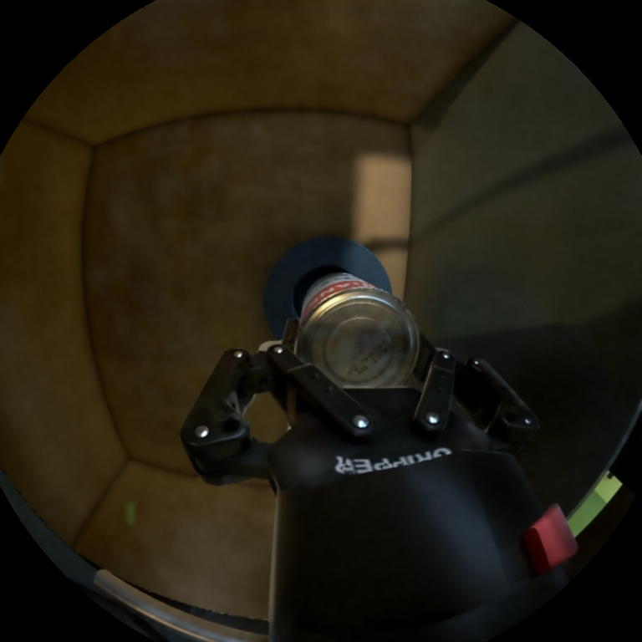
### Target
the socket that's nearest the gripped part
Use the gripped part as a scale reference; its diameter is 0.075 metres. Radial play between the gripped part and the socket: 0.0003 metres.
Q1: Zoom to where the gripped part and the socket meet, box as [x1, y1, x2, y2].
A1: [260, 230, 400, 370]
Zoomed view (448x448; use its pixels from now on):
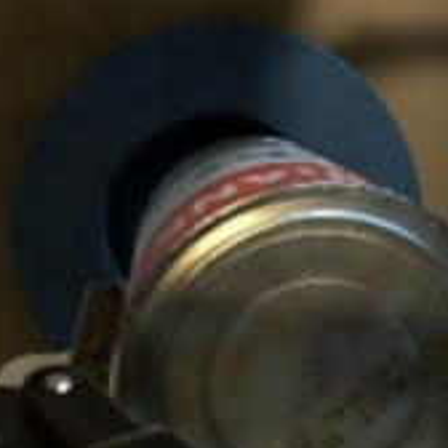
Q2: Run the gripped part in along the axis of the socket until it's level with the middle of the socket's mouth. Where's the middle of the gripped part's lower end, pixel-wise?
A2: [253, 254]
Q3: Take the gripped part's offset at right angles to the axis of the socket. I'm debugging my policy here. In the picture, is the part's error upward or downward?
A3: Downward
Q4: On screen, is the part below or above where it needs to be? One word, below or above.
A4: below
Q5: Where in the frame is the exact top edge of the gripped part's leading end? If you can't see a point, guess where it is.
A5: [256, 137]
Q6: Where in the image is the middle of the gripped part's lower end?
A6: [254, 257]
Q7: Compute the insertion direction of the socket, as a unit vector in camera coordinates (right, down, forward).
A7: [-0.06, -0.25, 0.97]
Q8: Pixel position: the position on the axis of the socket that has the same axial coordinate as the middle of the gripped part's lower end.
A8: [222, 235]
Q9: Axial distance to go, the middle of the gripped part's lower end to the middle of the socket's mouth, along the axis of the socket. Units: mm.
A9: Can't tell exactly from nearly end-on: probably 0 to 26 mm. A look from the side would settle it.
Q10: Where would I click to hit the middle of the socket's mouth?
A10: [221, 233]
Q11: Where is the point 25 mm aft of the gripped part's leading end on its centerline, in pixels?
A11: [263, 276]
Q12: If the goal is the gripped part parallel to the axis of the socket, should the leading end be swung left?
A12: Yes
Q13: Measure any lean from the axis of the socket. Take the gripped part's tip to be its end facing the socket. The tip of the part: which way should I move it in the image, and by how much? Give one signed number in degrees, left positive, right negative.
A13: 2°
